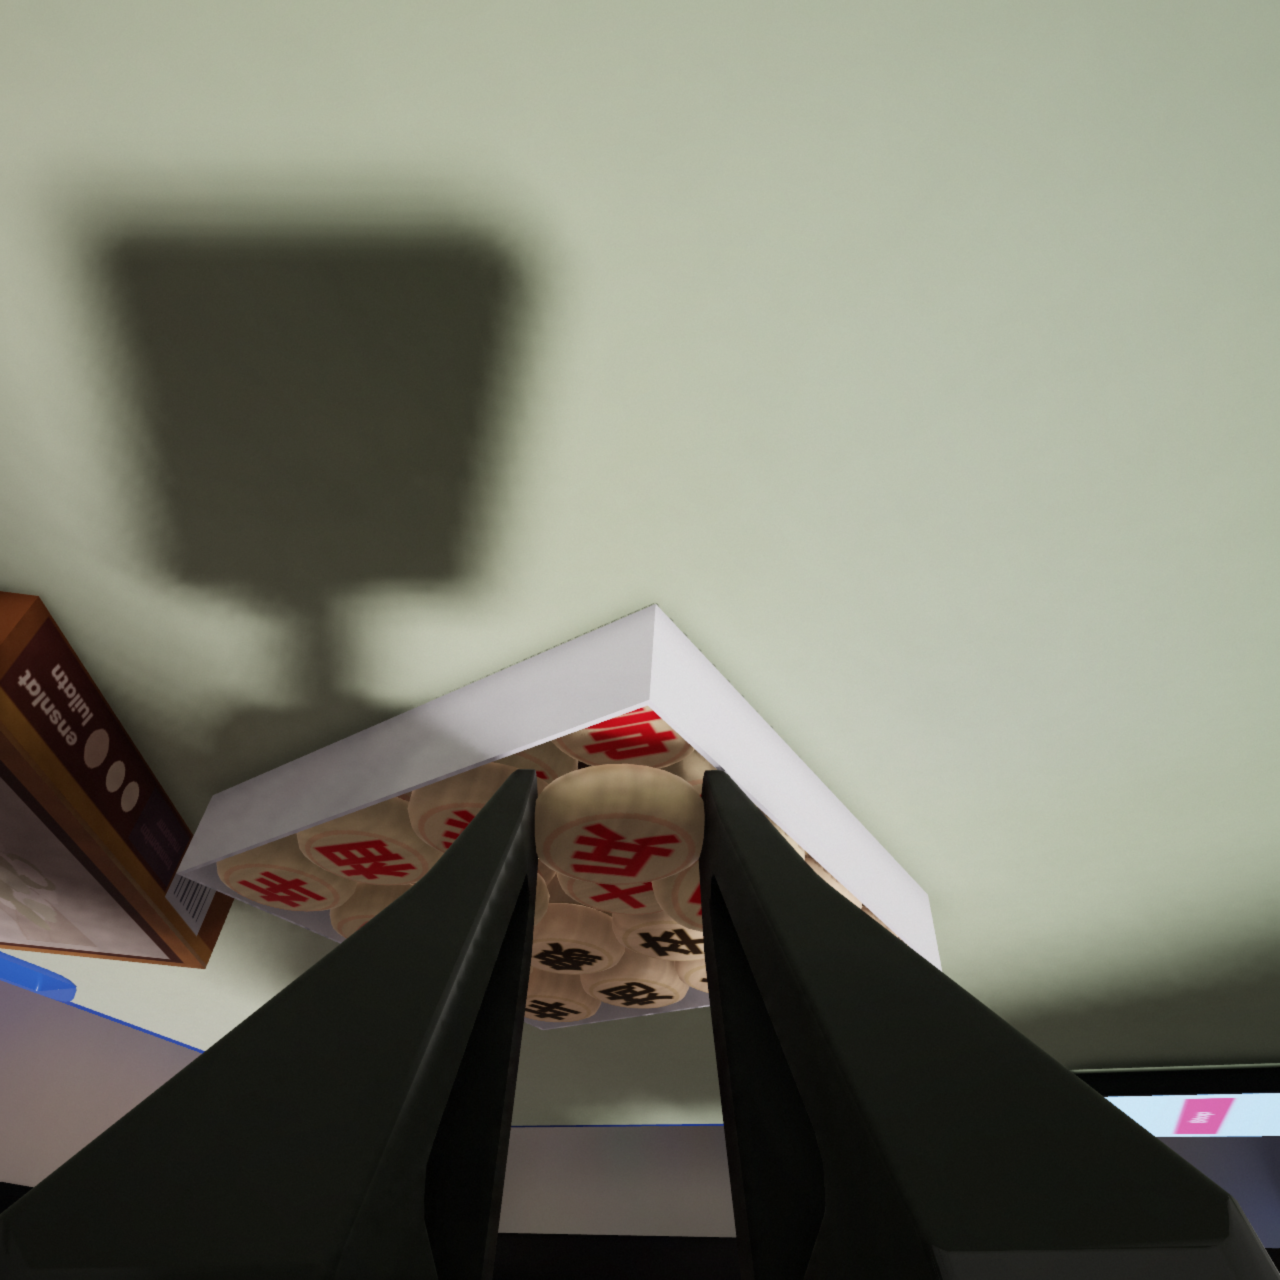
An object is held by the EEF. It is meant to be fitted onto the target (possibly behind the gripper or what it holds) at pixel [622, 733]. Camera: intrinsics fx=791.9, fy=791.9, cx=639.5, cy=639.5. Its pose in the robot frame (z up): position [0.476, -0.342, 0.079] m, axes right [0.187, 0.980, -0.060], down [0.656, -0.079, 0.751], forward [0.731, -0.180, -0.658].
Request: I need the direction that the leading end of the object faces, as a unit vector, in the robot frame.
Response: [0.00, -0.08, -1.00]
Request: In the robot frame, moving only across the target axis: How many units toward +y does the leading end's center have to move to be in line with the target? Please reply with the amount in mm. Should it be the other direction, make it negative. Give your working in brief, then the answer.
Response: Move to the right ≈ -0.4 mm, along [0.25, 0.97, 0.00]
Move further from the camera ≈ -4.3 mm, along [0.97, -0.25, 0.00]
y: -0.4 × 0.97 + -4.3 × -0.25 = 0.7 mm
Final answer: 0.7
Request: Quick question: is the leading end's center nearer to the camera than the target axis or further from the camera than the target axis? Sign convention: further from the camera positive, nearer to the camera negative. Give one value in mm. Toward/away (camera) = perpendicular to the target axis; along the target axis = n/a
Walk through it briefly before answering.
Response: Leading end at (619, 803), target at (622, 733)
Gap along the axis ≈ 9.7 mm
Pushed straight on, it lands at (624, 749)
Its miss has a component of 15.4 px further from the camera
Scale that way ≈ 3.57 px/mm
Offset = 15.4 / 3.57 = 4.3 mm
Final answer: 4.3
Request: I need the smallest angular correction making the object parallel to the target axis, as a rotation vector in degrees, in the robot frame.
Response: [4, 0, 0]
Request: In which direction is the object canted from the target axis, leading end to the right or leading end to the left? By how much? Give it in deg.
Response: left, 4°
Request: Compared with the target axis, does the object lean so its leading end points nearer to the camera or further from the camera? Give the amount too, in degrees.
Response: further, 1°
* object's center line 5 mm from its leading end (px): (619, 833)
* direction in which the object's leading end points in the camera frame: [-0.02, -0.74, 0.67]
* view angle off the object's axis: 60°
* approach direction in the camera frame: [0.06, -0.75, 0.66]
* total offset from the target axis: 4.3 mm
